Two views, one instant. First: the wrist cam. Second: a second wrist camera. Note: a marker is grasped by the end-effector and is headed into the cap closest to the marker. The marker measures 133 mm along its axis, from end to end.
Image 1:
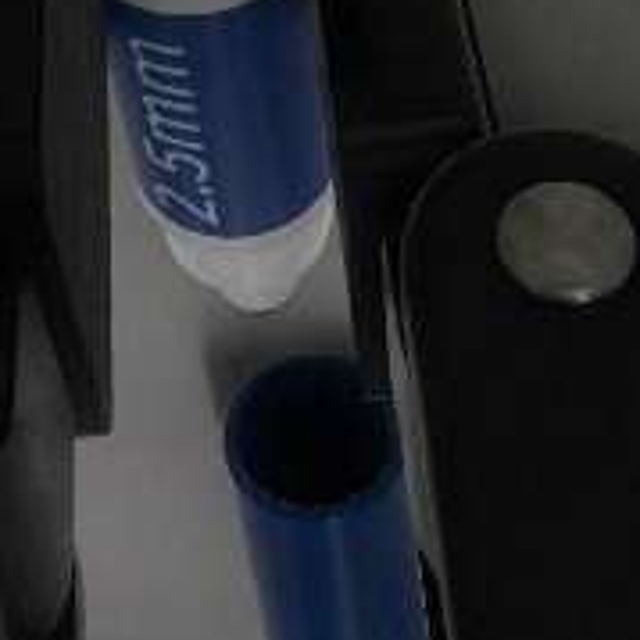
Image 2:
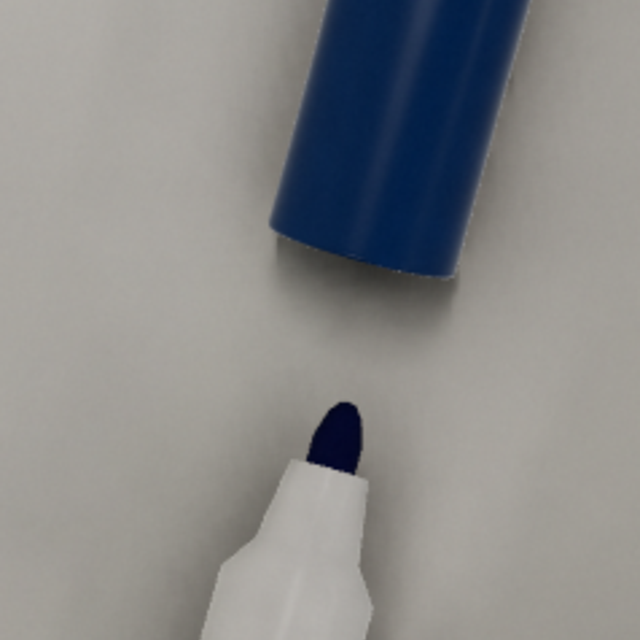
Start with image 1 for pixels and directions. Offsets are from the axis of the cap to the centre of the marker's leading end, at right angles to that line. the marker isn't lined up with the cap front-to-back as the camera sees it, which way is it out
back, away from the camera
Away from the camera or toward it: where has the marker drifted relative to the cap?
Away from it
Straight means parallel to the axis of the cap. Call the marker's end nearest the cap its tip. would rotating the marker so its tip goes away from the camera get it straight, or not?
no
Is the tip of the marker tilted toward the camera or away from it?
away
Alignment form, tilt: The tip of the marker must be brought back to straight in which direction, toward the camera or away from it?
The tip must be brought back 14° toward the camera.
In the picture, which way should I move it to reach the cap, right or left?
right
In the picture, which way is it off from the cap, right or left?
left
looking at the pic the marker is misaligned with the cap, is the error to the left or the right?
to the left
